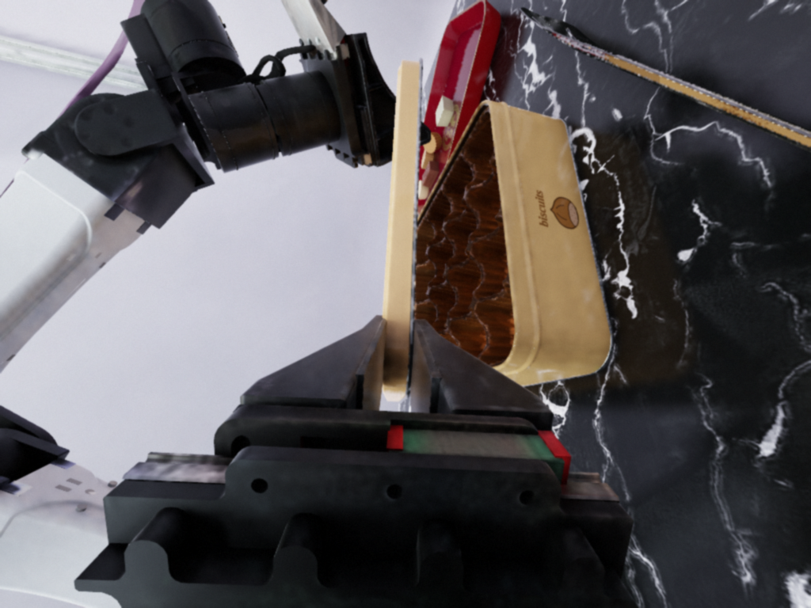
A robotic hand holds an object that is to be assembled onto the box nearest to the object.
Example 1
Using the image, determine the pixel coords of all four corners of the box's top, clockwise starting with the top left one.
(489, 83), (522, 362), (410, 395), (410, 231)
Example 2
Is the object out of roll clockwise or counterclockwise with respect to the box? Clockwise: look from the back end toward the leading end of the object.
Clockwise
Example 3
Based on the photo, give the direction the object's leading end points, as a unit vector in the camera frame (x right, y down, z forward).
[1.00, 0.05, 0.02]
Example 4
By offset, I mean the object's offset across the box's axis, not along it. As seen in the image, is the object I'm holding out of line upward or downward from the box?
downward
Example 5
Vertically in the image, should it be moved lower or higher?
Higher
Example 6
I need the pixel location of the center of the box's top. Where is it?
(442, 268)
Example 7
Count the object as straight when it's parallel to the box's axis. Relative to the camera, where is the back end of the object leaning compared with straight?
Away from the camera
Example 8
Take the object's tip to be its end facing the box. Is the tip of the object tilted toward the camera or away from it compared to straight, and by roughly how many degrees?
Toward the camera, 13°
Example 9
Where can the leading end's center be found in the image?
(409, 266)
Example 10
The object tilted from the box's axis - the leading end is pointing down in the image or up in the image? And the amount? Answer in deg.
4° up
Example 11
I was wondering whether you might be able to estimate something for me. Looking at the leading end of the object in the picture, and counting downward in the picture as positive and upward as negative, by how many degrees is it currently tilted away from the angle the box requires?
-4°
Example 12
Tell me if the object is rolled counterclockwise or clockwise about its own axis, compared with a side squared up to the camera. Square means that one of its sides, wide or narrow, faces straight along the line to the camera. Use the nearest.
Counterclockwise
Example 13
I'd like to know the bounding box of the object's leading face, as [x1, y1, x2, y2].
[400, 32, 425, 404]
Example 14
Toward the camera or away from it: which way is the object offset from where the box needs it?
Toward
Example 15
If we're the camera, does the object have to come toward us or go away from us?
away from us
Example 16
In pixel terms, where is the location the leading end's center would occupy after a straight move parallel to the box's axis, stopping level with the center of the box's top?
(452, 272)
